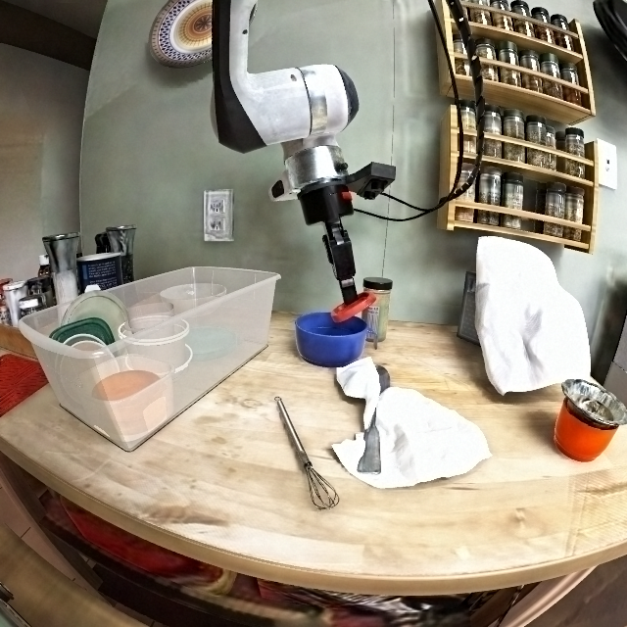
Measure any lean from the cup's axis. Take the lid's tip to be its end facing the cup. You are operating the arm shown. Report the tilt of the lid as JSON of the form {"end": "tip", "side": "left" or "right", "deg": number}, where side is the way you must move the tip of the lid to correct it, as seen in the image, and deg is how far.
{"end": "tip", "side": "left", "deg": 33}
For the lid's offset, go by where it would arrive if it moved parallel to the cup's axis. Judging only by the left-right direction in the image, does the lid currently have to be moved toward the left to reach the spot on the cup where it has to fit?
Yes
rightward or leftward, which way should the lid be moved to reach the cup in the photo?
leftward
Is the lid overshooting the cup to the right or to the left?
right
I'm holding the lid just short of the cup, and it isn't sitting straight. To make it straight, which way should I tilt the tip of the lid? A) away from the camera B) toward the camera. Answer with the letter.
A
